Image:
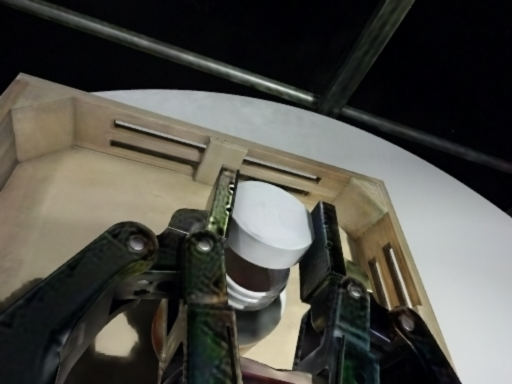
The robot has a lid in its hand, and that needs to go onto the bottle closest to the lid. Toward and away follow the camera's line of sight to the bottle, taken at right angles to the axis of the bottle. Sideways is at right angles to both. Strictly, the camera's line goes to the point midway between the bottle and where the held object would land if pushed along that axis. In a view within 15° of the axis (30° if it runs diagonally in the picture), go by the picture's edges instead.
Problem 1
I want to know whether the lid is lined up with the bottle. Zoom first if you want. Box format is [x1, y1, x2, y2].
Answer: [180, 180, 350, 350]
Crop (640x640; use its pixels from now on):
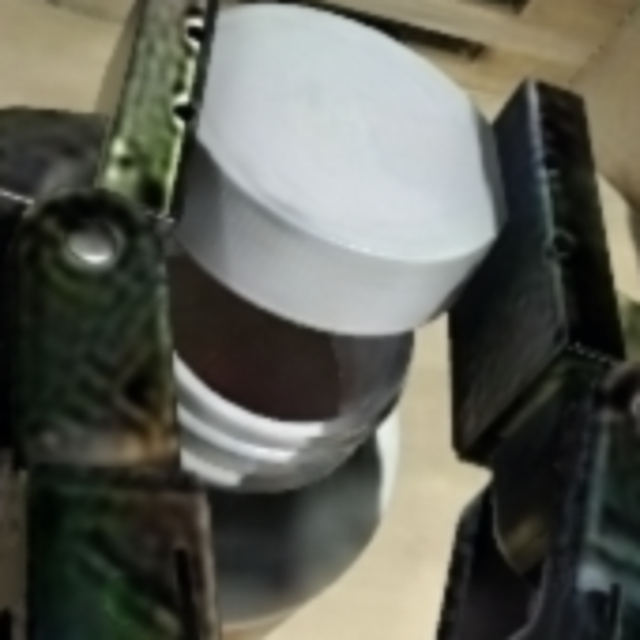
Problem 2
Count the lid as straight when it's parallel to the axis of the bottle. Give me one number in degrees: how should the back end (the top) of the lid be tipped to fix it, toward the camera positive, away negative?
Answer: +10°
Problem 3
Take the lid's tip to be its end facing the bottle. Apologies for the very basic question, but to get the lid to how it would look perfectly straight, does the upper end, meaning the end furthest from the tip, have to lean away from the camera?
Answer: No
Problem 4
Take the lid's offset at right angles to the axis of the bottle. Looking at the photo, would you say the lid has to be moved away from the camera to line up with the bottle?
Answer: No
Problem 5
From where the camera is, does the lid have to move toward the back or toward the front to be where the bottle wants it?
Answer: front
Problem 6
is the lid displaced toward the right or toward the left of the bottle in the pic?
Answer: toward the left
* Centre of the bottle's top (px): (279, 290)
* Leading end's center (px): (307, 193)
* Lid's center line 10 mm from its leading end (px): (343, 129)
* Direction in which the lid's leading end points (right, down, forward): [-0.38, 0.76, 0.54]
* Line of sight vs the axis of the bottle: 38°
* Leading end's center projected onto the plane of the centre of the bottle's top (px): (270, 244)
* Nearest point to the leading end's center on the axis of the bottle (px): (317, 240)
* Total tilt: 12°
